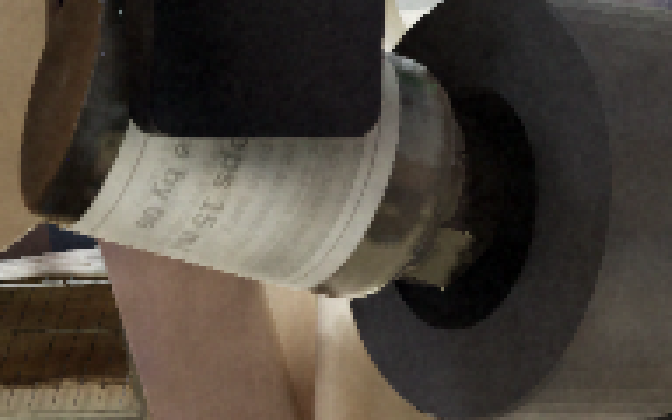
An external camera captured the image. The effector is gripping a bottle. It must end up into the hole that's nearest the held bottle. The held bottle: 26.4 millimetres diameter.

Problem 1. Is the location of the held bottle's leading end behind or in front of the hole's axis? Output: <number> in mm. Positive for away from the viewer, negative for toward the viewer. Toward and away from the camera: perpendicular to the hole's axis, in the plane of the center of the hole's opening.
-3

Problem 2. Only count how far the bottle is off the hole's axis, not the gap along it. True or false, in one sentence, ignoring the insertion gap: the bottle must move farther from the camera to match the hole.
True, it must move farther from the camera.

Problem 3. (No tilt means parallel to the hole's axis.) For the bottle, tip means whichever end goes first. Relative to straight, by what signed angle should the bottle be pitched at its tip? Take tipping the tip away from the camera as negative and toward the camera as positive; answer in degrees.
-2.1°

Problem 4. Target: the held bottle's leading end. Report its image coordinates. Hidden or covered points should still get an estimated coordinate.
[451, 207]

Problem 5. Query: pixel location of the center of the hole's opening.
[452, 207]

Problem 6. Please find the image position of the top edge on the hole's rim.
[462, 83]

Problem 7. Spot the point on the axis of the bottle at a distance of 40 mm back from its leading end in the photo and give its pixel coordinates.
[116, 102]

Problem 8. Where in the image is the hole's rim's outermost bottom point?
[441, 329]

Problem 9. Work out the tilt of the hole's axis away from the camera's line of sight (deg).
53.4°

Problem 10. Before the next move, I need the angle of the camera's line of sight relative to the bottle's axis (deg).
56.4°

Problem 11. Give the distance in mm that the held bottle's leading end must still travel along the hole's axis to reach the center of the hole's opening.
2 mm

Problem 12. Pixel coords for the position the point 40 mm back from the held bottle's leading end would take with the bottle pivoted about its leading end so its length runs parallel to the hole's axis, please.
[108, 188]

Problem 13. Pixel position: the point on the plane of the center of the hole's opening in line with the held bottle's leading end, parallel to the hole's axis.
[469, 207]

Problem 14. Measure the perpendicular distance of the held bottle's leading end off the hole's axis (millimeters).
3 mm
